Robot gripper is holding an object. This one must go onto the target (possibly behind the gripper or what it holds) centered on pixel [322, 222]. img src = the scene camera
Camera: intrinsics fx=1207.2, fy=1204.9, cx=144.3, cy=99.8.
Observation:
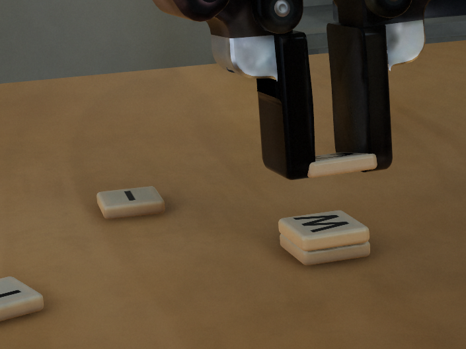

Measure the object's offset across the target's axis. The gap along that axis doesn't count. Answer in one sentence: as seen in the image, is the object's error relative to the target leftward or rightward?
Its error is rightward.
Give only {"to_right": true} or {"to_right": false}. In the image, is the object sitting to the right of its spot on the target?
{"to_right": true}
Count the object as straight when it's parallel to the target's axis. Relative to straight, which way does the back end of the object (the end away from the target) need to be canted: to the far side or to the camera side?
Camera side
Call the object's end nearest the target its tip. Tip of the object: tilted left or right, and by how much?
Right by 4°
